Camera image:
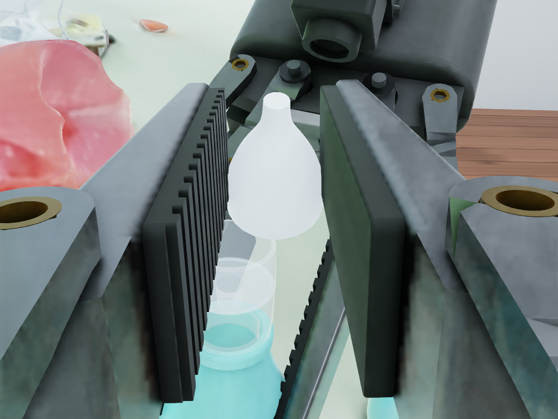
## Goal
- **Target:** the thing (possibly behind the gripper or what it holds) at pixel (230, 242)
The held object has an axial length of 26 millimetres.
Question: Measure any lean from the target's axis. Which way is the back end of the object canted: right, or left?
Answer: It's canted left.
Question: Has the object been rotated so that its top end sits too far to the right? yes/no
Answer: no
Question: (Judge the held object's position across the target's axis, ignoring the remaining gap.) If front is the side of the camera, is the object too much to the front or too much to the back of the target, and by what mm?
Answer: Too much to the back, 1 mm.
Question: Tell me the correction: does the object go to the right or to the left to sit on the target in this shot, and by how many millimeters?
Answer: To the left, 9 millimeters
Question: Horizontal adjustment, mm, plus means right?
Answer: -9 mm
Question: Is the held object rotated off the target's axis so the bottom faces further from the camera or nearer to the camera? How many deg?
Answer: further, 18 degrees
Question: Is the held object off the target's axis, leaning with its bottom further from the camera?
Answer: yes
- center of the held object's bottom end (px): (274, 201)
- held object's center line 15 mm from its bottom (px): (275, 147)
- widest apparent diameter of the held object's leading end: 97 px
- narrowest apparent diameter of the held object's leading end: 73 px
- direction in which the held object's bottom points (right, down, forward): [-0.02, 0.65, 0.76]
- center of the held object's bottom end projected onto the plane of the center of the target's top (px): (272, 240)
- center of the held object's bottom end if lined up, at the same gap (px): (231, 203)
